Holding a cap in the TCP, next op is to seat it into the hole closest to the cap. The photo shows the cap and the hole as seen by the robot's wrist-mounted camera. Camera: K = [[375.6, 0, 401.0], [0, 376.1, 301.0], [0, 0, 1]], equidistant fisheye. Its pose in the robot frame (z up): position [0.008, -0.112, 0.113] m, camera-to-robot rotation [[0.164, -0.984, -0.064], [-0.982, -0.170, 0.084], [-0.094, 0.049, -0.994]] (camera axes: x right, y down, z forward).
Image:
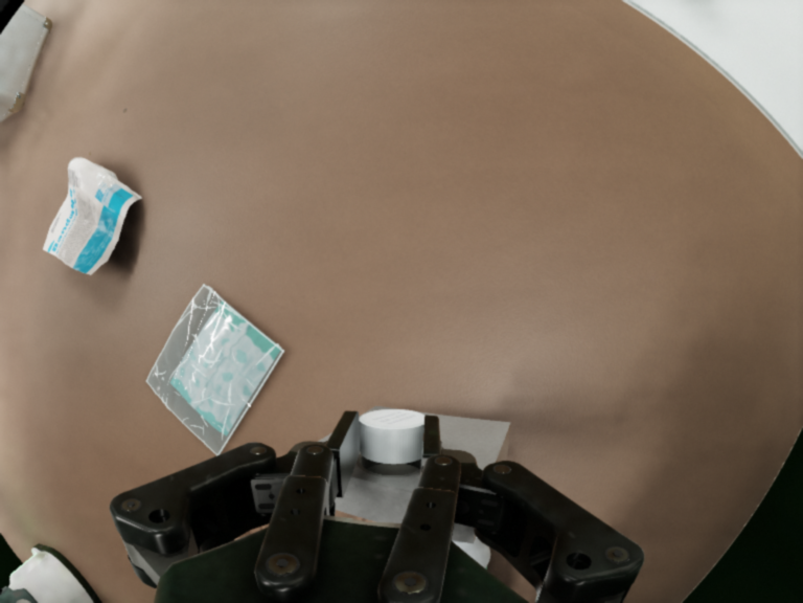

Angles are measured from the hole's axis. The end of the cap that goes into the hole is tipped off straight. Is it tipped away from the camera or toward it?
toward

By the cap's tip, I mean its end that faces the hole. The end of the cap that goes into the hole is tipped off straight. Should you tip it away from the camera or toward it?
away

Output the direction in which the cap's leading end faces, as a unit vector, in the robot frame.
[-0.98, -0.17, 0.08]

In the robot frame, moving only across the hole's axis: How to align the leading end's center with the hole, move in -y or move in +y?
+y

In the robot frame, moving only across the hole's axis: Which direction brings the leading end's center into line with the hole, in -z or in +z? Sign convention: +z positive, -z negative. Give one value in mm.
-8.3
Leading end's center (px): x=393, y=450

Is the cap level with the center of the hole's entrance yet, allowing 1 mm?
No
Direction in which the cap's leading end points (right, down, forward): [0.00, 1.00, -0.03]
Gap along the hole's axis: 8.9 mm

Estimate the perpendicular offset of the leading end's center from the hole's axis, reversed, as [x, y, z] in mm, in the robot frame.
[-0.2, 1.4, -8.3]
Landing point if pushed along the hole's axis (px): x=393, y=468
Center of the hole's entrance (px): x=393, y=460

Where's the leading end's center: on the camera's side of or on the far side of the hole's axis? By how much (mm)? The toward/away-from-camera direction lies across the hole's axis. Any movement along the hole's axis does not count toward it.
8.5 mm to the camera's side
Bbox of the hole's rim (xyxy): [360, 446, 425, 475]
